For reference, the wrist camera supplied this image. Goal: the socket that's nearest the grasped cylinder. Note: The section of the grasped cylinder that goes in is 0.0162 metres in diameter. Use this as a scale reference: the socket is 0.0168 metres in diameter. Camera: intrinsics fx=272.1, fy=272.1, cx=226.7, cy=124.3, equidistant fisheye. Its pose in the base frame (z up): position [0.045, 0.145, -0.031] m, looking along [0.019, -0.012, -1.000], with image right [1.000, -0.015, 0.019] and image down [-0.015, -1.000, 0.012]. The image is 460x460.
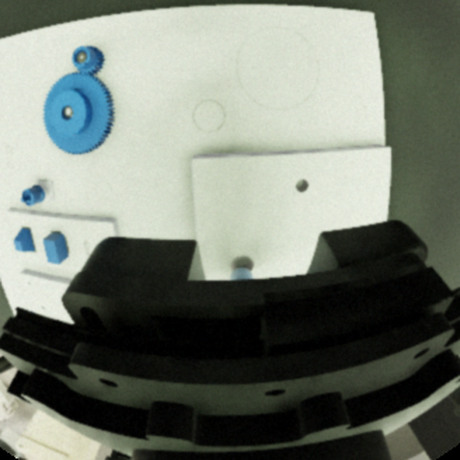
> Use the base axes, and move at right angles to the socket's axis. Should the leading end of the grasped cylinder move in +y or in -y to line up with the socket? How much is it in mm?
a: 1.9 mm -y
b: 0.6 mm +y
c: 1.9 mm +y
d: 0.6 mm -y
c
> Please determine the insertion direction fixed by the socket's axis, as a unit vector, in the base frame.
[0.00, 0.00, -1.00]
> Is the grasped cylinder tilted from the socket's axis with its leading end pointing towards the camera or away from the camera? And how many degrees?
Hard to tell from this view: probably between 1° towards and 30° away. A closer look or another angle would help.
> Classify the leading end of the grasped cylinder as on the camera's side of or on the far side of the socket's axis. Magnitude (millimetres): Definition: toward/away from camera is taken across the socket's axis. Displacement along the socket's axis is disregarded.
1.8 mm to the far side
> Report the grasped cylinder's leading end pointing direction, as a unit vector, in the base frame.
[0.03, -0.28, -0.96]
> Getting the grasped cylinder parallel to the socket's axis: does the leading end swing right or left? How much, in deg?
Can't tell exactly from this view: somewhere between 22° left and 9° right. I'd look again from closer, or from another side.
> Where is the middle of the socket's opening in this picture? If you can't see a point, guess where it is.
(242, 265)
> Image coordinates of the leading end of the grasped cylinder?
(241, 278)
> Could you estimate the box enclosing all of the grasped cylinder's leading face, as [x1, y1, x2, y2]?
[229, 267, 253, 288]
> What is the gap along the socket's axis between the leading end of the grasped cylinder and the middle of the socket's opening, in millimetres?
14.4
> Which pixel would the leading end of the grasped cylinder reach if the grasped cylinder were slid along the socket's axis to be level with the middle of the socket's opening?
(240, 267)
